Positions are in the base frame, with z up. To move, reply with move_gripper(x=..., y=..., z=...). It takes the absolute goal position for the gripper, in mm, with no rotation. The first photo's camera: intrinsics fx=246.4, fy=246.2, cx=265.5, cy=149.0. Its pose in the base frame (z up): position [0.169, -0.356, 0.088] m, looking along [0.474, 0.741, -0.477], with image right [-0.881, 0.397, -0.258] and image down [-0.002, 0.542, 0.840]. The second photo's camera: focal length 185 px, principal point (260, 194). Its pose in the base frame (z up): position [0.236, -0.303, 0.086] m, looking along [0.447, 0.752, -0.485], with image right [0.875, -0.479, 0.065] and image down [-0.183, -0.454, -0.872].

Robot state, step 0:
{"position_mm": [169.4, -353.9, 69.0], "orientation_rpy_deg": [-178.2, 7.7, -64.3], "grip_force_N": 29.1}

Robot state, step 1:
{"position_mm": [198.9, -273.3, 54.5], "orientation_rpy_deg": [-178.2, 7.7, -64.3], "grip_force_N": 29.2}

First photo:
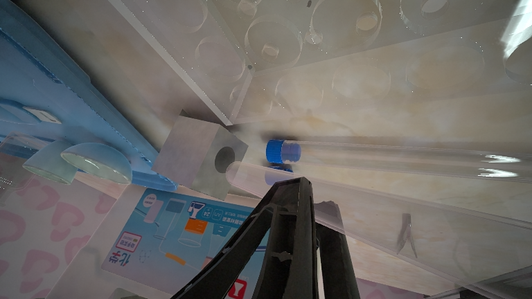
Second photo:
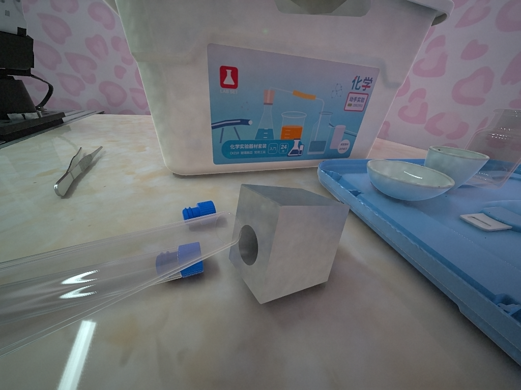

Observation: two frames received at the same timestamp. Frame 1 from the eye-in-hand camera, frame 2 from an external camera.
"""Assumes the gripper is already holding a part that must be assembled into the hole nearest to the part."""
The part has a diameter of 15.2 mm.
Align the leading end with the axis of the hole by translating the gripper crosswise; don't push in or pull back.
move_gripper(x=198.1, y=-281.7, z=51.5)
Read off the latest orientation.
[-178.2, 7.7, -64.3]
